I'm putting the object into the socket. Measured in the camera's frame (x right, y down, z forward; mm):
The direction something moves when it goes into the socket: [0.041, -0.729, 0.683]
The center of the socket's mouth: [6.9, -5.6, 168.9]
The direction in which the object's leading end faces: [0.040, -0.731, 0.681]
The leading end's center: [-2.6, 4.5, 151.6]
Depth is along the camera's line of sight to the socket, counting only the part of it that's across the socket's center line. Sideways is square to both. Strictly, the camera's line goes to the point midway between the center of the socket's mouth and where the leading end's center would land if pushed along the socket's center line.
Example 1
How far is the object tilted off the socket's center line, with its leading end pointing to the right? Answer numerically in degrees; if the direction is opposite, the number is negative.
0

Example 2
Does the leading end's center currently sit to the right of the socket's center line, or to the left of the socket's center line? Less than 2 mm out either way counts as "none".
left

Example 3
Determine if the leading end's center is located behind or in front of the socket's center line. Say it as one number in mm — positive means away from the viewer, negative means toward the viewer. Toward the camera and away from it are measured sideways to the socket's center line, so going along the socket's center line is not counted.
-5.5

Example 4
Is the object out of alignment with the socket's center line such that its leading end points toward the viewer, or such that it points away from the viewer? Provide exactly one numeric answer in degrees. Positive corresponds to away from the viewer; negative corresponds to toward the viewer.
0
